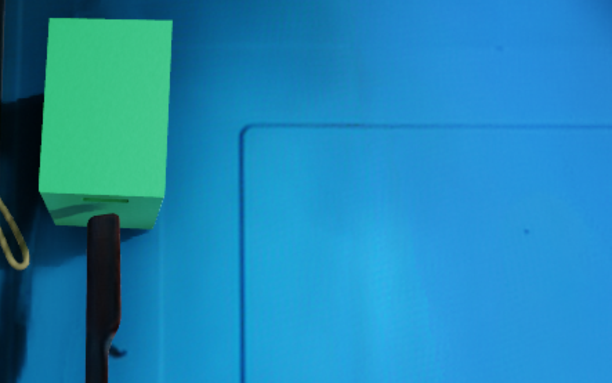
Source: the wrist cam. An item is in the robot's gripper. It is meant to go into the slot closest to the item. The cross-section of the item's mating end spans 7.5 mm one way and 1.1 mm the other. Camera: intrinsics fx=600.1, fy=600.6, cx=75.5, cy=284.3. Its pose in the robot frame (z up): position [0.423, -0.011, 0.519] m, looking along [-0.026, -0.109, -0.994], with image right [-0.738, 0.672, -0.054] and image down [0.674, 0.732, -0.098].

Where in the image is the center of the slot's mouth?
[105, 200]
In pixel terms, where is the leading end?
[104, 213]
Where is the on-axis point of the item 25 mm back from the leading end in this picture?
[98, 339]
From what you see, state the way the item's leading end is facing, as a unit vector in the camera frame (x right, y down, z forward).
[0.06, -0.97, 0.22]
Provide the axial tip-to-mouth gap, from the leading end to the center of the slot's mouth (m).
0.002 m
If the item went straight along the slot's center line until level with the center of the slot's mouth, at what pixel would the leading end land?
[105, 202]
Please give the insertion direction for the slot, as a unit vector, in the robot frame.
[-0.71, -0.70, 0.00]
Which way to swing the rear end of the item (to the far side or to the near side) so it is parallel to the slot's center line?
Far side
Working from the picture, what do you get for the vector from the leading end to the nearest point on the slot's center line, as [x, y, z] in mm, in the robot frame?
[0.0, 0.0, 1.6]
